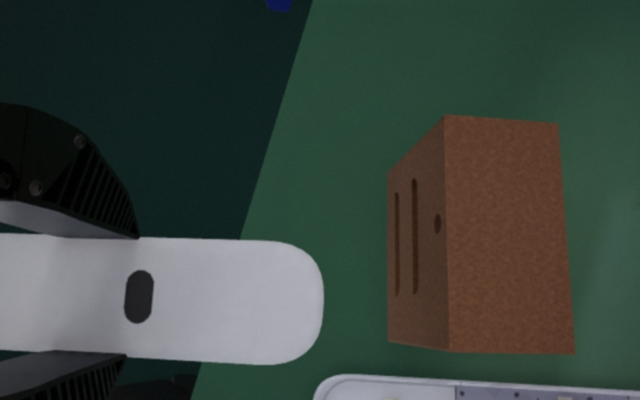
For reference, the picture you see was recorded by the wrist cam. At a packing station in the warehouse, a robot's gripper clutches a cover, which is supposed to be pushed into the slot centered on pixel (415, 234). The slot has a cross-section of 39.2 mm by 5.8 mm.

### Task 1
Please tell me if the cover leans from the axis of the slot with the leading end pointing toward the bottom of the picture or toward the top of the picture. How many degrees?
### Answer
0 degrees
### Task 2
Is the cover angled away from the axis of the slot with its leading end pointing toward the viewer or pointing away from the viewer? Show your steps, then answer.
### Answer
If it were straight, the cover would be seen about 82° from end-on
It's seen about 97° from end-on
Its rear end leans 97 - 82 = 15° away from the viewer, so its leading end points toward the viewer
Answer: Toward
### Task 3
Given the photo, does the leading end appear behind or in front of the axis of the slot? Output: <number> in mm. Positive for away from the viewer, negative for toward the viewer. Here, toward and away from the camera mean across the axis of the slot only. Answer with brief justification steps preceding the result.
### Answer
Leading end at (322, 304), slot at (415, 234)
Gap along the axis ≈ 30.9 mm
Pushed straight in, it lands at (418, 307)
Its miss has a component of 4.5 px toward the viewer
Scale that way ≈ 0.97 px/mm
Offset = 4.5 / 0.97 = 4.6 mm
Answer: -4.6
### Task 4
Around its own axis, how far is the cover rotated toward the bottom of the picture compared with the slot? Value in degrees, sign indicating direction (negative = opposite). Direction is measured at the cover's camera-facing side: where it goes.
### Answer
3
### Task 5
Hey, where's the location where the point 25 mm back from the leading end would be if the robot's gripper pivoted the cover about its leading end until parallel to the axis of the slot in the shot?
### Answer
(241, 301)
